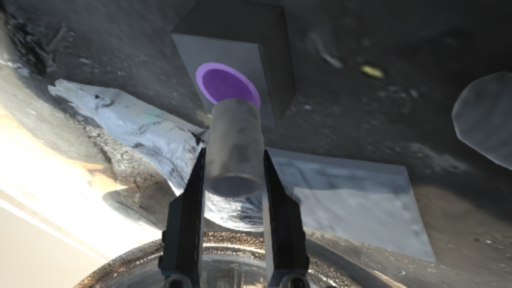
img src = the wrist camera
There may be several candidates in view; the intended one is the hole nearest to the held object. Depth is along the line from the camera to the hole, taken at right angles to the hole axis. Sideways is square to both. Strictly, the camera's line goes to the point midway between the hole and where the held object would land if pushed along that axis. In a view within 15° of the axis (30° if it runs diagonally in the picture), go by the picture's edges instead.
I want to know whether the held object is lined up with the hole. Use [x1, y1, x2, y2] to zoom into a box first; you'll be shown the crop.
[140, 50, 330, 240]
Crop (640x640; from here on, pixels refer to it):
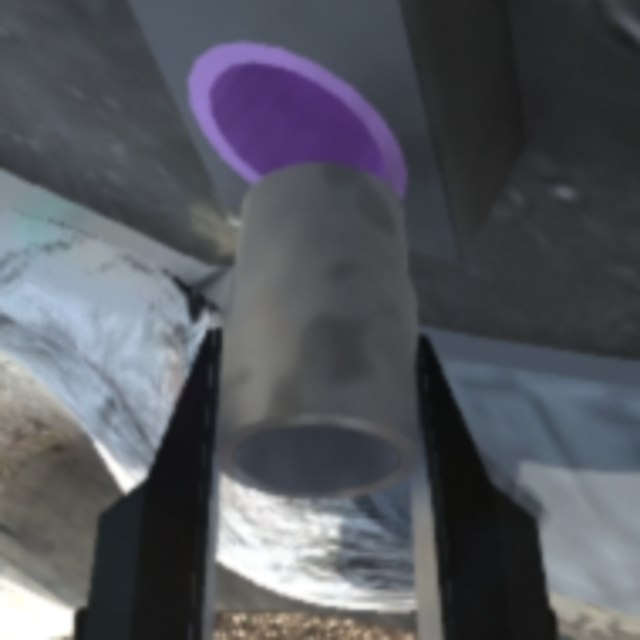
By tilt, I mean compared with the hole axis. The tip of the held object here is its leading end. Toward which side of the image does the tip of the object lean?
Left
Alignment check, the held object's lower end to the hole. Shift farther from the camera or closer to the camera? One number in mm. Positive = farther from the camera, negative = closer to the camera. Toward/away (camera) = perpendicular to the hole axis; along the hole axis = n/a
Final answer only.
7.0
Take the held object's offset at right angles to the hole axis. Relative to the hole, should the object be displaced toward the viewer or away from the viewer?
Away from the viewer
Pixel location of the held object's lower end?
(322, 212)
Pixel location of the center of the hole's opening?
(295, 138)
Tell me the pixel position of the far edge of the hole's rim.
(270, 182)
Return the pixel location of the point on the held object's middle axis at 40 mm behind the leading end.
(316, 460)
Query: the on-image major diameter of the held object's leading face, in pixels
161 px
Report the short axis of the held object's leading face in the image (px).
96 px
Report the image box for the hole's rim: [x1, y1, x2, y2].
[209, 63, 384, 206]
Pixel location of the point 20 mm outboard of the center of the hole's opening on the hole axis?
(234, 231)
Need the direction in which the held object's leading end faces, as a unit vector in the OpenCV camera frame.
[-0.01, -0.85, 0.52]
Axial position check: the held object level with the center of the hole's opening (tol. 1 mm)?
No
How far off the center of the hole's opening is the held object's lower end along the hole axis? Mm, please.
13.0 mm
